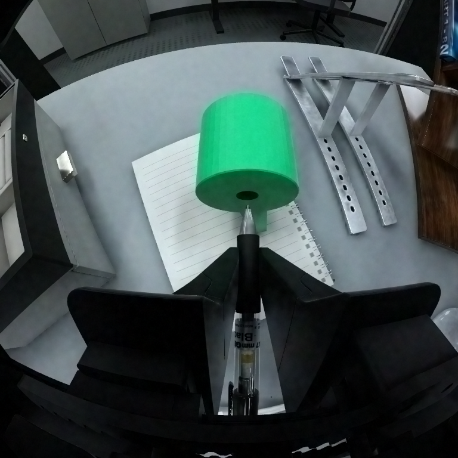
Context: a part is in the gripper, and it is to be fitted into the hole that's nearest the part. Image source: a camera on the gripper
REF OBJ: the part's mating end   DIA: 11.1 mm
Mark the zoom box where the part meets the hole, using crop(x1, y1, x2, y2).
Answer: crop(170, 180, 310, 320)
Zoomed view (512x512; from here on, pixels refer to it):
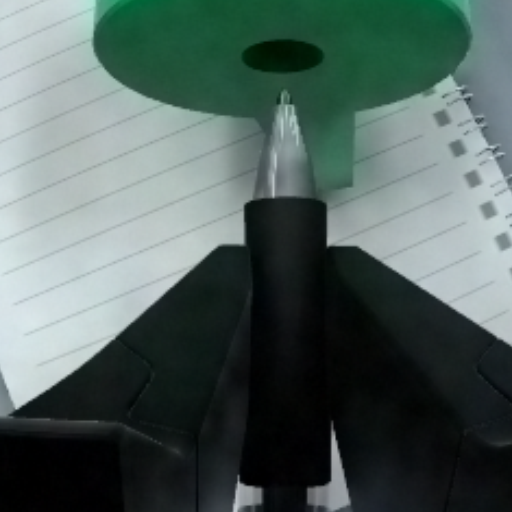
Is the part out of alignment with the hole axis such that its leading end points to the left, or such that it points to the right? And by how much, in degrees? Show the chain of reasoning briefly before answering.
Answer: Leading end at (284, 88)
50 mm back along its center line: (285, 457)
If it were straight, that would be at (286, 458)
The difference has a component of 1.4 px to the left
At about 7.81 px/mm, that's 1.4 / 7.81 = 0.2 mm
Its back end leans asin(0.2 / 50) = 0° that way
Final answer: 0 degrees
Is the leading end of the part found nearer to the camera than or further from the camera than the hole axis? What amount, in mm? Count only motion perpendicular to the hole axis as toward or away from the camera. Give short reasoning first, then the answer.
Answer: Leading end at (284, 88), hole at (282, 57)
Gap along the axis ≈ 6.7 mm
Pushed straight in, it lands at (283, 44)
Its miss has a component of 12.8 px nearer to the camera
Scale that way ≈ 2.81 px/mm
Offset = 12.8 / 2.81 = 4.6 mm
Final answer: 4.6 mm nearer
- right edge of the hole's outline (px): (324, 56)
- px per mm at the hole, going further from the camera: 2.7
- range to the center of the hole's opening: 12.4 cm
